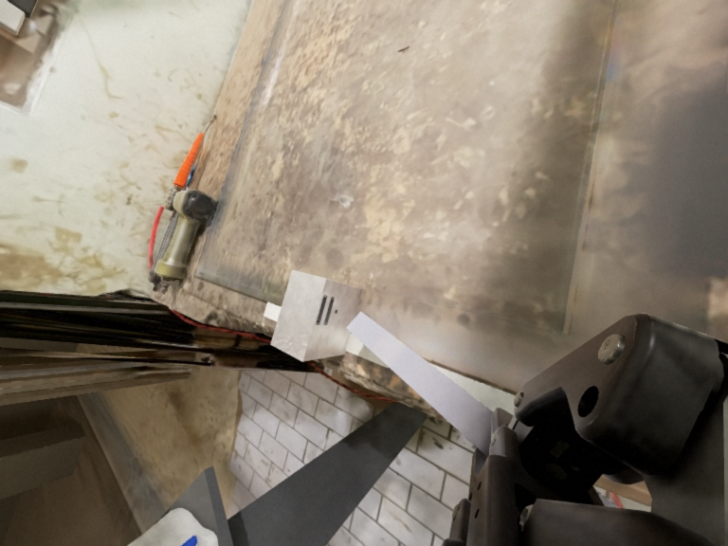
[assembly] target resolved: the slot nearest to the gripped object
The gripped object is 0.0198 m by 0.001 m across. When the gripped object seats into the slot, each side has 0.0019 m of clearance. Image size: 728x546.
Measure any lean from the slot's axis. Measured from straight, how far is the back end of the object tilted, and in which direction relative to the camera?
13°, toward the camera

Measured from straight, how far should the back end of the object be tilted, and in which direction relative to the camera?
13°, away from the camera

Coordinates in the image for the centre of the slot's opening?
x=329, y=310

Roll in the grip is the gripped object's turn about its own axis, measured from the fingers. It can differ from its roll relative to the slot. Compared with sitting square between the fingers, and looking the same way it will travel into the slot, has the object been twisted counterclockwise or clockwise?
clockwise

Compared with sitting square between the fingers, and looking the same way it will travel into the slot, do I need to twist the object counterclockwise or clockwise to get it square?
counterclockwise

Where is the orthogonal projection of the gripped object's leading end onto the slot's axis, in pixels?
x=353, y=319

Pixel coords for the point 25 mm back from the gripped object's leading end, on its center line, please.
x=371, y=334

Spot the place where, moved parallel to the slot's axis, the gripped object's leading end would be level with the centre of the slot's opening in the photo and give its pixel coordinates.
x=329, y=311

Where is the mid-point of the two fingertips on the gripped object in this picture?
x=506, y=445

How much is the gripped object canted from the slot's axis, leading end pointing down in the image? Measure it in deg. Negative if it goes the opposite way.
-15

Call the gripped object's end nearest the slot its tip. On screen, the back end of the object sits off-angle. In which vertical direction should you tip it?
Up

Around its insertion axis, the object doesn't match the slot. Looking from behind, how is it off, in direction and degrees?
Clockwise by 25°

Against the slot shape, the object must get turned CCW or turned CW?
CCW

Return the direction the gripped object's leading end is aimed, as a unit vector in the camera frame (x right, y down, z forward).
[-0.61, -0.34, 0.72]
